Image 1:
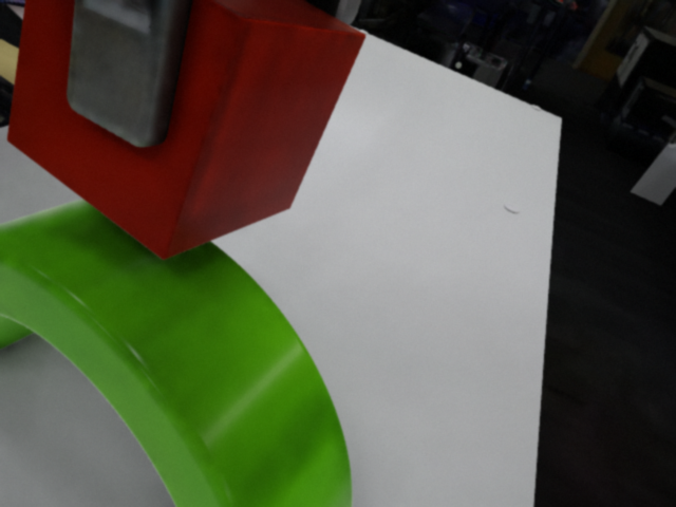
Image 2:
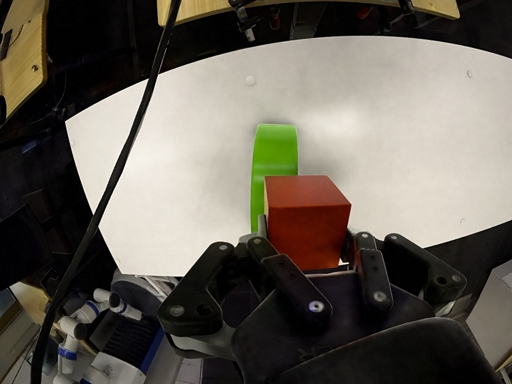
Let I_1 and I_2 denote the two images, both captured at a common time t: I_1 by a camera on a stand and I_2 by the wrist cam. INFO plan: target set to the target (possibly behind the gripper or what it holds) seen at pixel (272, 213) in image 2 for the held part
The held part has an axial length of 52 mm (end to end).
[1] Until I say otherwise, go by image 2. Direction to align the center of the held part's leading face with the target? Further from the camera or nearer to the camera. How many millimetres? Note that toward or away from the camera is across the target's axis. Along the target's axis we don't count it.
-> Further, 12.7 mm

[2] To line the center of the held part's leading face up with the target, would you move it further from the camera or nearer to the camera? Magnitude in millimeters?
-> Further, 12.7 mm

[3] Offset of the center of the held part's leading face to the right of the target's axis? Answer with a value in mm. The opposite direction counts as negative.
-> 18.7

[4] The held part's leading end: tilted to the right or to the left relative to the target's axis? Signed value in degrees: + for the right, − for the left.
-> -7

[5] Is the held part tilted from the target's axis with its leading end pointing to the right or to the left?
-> Left

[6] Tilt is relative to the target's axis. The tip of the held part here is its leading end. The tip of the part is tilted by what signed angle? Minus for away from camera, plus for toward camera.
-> +3°

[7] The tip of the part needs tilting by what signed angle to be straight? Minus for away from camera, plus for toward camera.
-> -3°

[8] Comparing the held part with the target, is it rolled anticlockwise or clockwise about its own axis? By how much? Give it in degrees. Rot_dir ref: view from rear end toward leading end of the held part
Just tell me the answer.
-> Anticlockwise, 1 deg
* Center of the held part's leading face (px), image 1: [162, 178]
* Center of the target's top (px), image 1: [142, 260]
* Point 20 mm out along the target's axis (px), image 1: [152, 189]
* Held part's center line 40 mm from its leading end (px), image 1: [206, 26]
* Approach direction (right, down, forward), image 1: [-0.30, 0.78, 0.55]
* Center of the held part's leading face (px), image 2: [294, 204]
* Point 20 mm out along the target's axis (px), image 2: [271, 224]
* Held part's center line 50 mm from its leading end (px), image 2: [307, 239]
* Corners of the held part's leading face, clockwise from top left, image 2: [263, 175], [327, 175], [320, 228], [264, 230]
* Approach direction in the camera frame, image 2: [0.11, -0.36, 0.93]
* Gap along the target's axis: 9.3 mm
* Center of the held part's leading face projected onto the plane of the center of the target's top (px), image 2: [294, 199]
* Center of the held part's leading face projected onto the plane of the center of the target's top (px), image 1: [158, 208]
